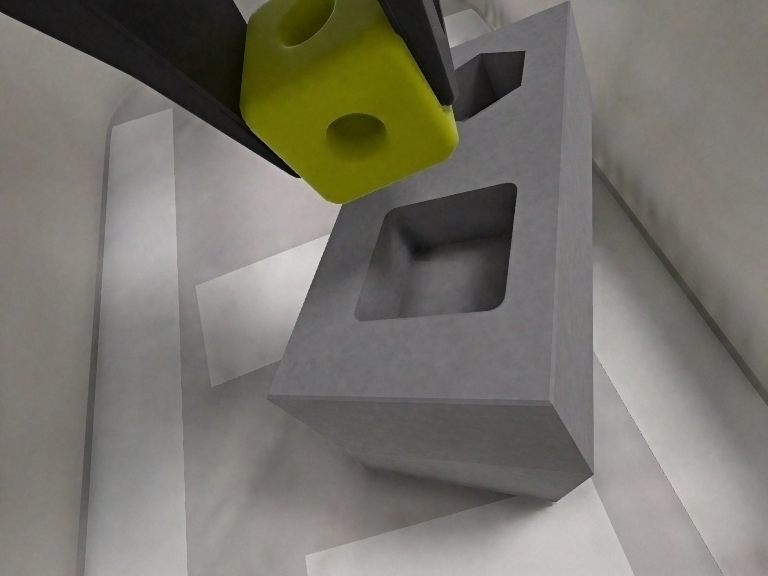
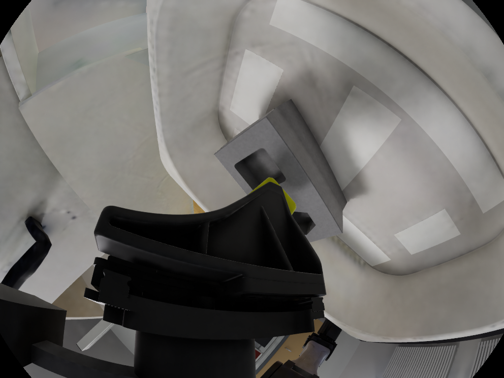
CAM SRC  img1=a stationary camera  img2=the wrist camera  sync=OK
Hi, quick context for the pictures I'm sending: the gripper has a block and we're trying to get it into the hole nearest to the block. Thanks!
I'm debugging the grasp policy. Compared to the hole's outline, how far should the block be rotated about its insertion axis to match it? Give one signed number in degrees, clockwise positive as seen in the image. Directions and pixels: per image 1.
13.8°
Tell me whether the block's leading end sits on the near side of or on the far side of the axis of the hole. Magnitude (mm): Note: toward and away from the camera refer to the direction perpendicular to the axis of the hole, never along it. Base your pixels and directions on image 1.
far side, 20.9 mm
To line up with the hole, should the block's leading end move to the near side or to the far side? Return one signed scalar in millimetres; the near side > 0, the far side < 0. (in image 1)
+20.9
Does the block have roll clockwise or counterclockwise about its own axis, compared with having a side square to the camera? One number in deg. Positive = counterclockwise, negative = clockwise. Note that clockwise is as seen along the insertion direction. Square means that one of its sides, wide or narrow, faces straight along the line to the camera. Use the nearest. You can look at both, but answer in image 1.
-19.8
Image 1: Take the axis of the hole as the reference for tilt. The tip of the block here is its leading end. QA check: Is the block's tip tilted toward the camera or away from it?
The tip is tilted 12.2° away from the camera.
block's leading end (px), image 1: [389, 135]
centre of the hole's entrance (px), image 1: [434, 250]
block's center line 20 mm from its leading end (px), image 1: [343, 71]
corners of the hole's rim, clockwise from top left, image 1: [386, 209], [518, 179], [503, 309], [350, 322]
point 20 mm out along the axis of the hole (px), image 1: [395, 190]
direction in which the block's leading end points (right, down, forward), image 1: [0.47, 0.39, 0.79]
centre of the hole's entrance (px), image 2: [259, 172]
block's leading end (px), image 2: [272, 200]
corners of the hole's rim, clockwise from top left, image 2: [233, 165], [262, 146], [287, 180], [256, 194]
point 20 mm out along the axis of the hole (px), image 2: [252, 184]
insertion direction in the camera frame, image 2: [0.33, -0.56, 0.76]
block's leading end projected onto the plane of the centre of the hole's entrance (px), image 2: [278, 186]
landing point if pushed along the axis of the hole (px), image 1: [425, 195]
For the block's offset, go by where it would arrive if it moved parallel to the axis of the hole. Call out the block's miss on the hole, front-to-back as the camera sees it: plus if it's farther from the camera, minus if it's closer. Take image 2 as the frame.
+4.8 mm
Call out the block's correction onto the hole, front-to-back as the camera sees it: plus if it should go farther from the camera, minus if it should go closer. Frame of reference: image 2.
-4.8 mm
